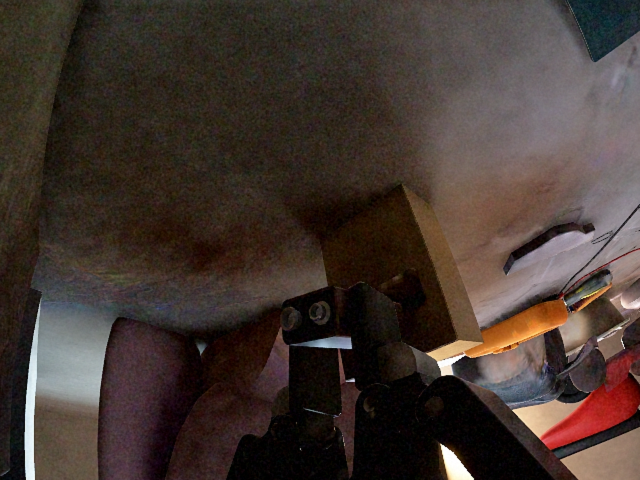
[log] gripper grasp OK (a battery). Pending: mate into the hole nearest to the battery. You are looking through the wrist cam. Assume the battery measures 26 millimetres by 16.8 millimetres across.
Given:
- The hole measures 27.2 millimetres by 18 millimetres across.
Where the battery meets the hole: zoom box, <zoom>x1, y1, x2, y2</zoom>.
<zoom>250, 200, 470, 420</zoom>
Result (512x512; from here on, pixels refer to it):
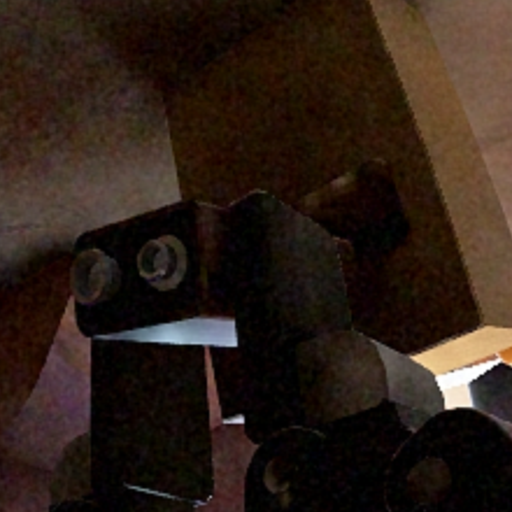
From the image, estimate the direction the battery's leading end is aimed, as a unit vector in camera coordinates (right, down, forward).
[0.67, 0.28, 0.69]
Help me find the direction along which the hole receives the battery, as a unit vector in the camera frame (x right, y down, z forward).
[0.71, 0.29, 0.64]
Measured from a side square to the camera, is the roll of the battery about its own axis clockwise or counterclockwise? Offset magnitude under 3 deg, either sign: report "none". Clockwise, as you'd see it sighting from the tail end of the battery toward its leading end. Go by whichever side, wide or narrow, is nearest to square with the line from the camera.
Counterclockwise
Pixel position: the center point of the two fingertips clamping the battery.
(210, 257)
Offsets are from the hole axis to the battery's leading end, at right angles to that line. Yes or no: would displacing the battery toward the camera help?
Yes
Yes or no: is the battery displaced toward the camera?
No
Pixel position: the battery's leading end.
(300, 295)
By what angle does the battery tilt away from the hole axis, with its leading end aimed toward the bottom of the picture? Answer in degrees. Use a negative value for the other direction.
-0.7
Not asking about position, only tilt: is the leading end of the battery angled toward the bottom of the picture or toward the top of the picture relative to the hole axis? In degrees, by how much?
0.7 deg up
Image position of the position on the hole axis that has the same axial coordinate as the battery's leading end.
(332, 224)
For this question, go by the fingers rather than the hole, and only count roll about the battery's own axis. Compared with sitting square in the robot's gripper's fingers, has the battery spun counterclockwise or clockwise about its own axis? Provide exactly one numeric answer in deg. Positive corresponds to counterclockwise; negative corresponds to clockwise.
-12.2
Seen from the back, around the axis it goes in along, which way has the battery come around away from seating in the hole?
Clockwise
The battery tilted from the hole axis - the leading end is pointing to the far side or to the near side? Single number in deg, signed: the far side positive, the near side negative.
3.9
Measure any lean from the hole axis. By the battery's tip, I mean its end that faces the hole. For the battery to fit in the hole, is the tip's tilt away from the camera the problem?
Yes
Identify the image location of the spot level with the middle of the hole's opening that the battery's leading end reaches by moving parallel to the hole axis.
(307, 296)
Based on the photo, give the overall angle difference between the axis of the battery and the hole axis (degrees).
3.9
